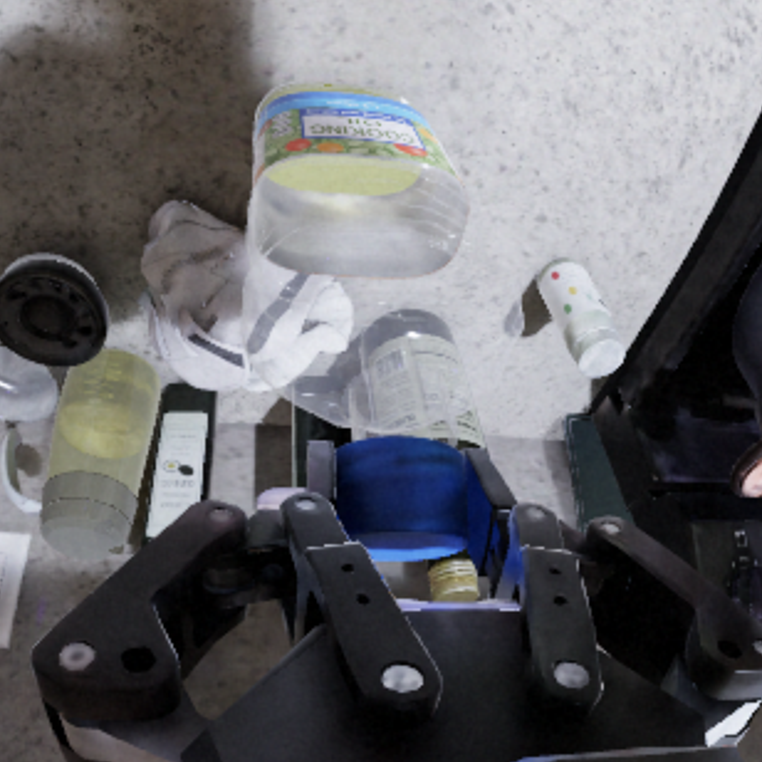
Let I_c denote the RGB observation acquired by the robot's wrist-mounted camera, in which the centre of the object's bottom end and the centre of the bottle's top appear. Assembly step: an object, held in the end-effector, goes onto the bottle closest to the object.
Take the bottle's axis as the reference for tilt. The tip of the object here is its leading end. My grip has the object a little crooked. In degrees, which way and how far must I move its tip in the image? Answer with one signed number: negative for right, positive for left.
7°

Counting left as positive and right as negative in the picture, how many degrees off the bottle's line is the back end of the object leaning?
7°

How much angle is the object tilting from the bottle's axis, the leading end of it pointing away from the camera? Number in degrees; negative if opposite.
-14

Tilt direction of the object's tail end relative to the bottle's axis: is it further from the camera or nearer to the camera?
Further

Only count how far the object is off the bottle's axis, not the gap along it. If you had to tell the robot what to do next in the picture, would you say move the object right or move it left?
I'd say move it right.

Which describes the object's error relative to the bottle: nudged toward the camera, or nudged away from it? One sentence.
It's nudged toward the camera.
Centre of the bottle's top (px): (406, 445)
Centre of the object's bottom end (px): (394, 461)
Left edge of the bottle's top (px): (353, 453)
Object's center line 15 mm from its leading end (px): (395, 510)
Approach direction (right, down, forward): [-0.02, -0.81, 0.58]
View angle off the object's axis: 69°
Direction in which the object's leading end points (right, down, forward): [0.05, -0.93, 0.35]
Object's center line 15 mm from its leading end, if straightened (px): (400, 504)
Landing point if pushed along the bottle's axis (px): (388, 417)
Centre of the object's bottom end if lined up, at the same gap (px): (413, 487)
